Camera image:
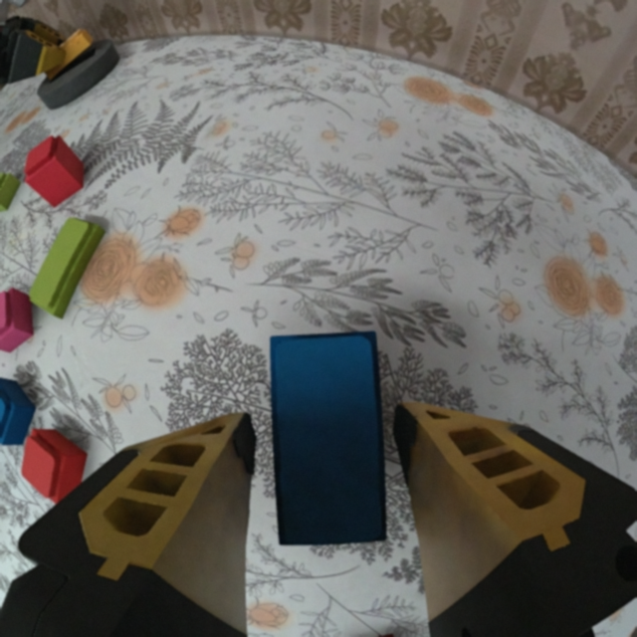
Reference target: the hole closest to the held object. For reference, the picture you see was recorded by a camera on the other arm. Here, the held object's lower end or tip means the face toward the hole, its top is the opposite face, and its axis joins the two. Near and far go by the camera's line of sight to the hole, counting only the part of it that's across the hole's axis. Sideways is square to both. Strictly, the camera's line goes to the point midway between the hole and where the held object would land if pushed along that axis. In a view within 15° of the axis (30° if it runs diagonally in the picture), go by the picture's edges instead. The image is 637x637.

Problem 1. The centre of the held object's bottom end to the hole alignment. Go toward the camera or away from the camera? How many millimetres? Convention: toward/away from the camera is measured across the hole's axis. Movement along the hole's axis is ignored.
Hard to tell from this view: probably between 8 mm toward and 15 mm away. A closer look or another angle would help.
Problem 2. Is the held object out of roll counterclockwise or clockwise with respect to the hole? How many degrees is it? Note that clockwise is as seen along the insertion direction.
Counterclockwise, 1°
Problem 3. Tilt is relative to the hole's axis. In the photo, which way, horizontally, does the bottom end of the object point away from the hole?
Right
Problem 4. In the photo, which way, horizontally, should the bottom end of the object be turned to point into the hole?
Left
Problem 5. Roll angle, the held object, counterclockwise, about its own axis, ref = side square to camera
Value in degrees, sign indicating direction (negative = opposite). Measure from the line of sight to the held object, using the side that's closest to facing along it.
-16
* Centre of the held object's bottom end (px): x=71, y=58
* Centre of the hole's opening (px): x=72, y=64
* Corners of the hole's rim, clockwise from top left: x=53, y=74, x=96, y=47, x=94, y=55, x=49, y=84
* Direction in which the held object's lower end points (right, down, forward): [0.22, 0.26, 0.94]
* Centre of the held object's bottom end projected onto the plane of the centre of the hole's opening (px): x=74, y=62
